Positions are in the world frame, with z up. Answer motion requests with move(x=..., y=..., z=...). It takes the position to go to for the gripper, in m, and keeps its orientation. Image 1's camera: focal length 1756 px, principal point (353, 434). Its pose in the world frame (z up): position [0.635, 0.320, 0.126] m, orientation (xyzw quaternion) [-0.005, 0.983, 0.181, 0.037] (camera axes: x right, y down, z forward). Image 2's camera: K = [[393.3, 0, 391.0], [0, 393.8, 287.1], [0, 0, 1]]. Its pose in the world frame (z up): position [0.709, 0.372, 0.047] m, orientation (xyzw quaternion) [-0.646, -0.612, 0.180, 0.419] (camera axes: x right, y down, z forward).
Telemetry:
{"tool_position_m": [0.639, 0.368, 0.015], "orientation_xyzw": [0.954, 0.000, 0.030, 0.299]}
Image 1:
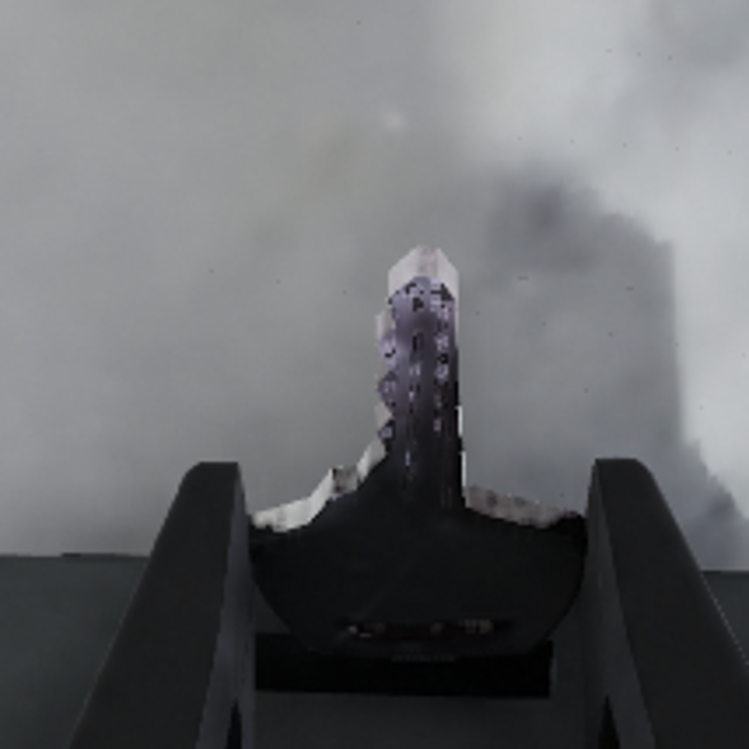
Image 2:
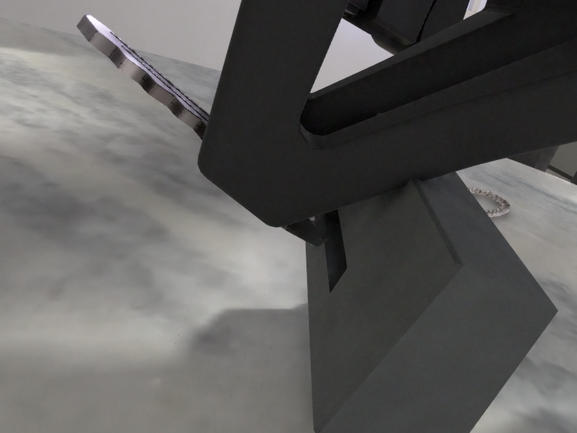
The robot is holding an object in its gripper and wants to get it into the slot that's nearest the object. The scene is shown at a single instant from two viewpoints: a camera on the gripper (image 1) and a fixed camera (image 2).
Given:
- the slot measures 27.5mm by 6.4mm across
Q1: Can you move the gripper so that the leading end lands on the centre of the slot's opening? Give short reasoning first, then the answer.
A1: Now at [0.639, 0.368, 0.015]
Move by [0.003, 0.002, 0.000]
x: 0.639 + 0.003 = 0.642
y: 0.368 + 0.002 = 0.370
z: 0.015 + 0.000 = 0.015
Answer: move(x=0.642, y=0.370, z=0.015)
